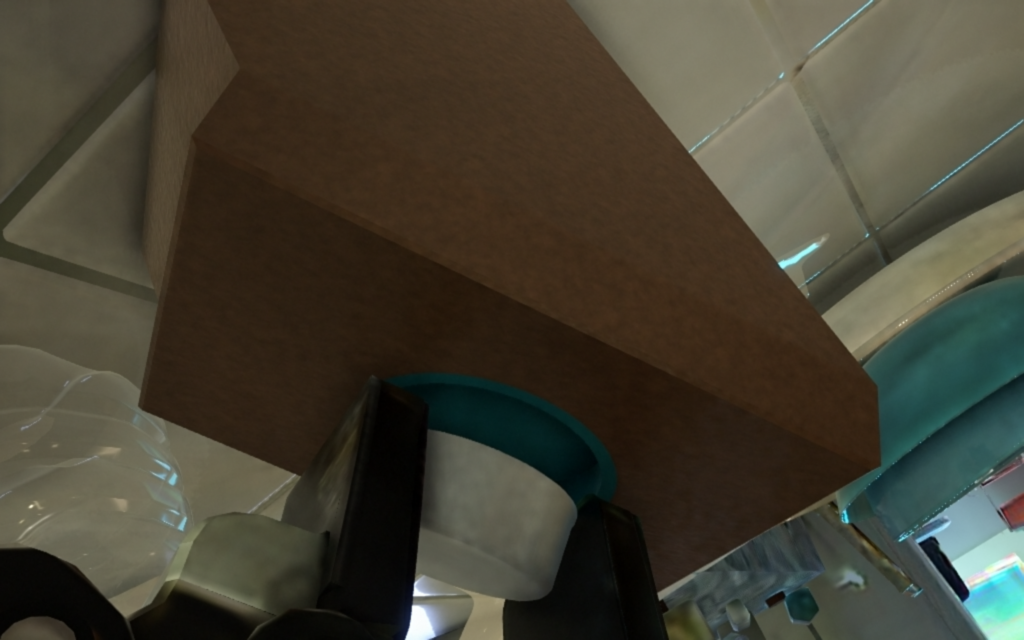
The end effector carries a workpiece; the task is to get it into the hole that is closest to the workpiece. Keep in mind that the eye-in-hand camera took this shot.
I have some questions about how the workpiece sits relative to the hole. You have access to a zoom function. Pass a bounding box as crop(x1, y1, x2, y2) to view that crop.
crop(210, 130, 720, 640)
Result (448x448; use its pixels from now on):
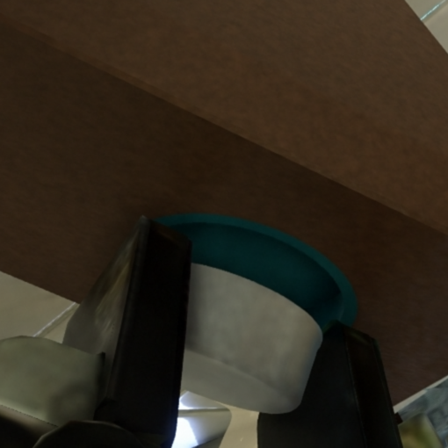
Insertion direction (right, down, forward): [0.22, -0.74, 0.63]
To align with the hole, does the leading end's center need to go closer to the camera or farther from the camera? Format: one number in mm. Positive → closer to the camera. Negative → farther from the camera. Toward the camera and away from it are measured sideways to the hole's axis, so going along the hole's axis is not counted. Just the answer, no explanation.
-3.0
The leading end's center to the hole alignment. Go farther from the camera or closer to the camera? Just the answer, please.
Farther
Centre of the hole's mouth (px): (236, 288)
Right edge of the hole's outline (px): (340, 318)
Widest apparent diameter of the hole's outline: 217 px
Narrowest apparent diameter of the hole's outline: 109 px
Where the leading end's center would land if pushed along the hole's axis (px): (238, 278)
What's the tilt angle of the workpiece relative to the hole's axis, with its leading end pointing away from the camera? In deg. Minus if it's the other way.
-11
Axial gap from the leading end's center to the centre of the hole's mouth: 4.9 mm
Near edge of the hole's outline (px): (254, 228)
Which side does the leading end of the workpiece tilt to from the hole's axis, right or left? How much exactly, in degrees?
Right, 4°
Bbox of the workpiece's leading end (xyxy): [139, 259, 323, 348]
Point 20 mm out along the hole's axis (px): (200, 413)
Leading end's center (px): (230, 306)
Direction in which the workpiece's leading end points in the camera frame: [0.32, -0.82, 0.47]
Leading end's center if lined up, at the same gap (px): (228, 316)
